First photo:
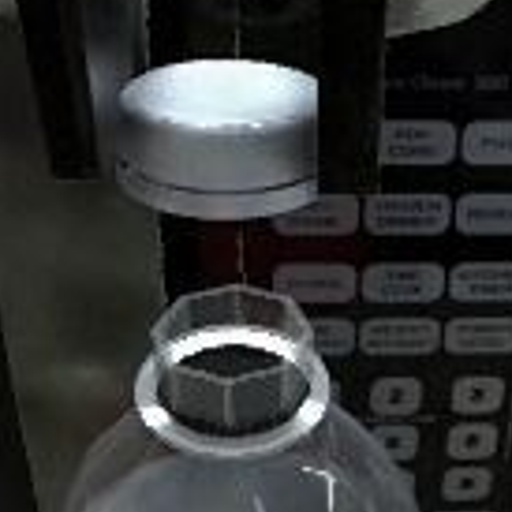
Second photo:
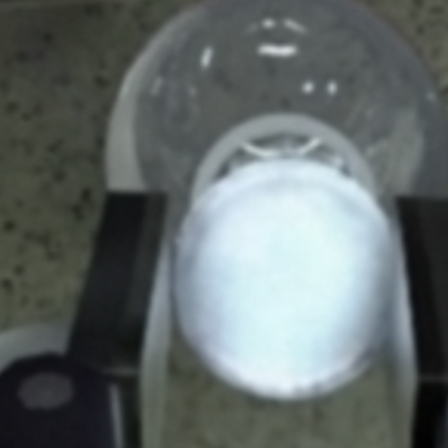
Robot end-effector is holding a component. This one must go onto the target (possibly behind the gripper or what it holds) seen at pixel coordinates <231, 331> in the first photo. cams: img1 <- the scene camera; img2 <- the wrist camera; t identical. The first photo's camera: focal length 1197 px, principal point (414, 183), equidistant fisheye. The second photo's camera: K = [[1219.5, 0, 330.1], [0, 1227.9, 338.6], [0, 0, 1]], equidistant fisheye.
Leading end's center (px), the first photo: (225, 175)
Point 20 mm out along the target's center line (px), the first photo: (227, 211)
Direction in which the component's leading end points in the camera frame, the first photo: [-0.05, 0.92, 0.40]
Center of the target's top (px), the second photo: (286, 224)
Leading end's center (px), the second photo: (285, 273)
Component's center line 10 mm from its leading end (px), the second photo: (285, 284)
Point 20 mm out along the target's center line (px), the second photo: (286, 259)
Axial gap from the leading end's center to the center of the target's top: 25.7 mm
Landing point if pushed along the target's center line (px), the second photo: (285, 225)
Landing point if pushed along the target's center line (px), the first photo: (230, 332)

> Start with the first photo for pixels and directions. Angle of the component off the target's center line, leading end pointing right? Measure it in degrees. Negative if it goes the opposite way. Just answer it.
-1

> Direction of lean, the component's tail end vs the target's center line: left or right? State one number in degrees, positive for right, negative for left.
+1

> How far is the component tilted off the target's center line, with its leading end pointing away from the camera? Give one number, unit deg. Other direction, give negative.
-8

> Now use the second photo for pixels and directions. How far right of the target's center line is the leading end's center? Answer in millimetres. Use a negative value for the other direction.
-0.2

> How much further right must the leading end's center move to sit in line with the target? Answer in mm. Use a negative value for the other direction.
+0.2

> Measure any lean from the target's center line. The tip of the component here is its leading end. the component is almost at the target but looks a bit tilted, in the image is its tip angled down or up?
its tip is angled down.
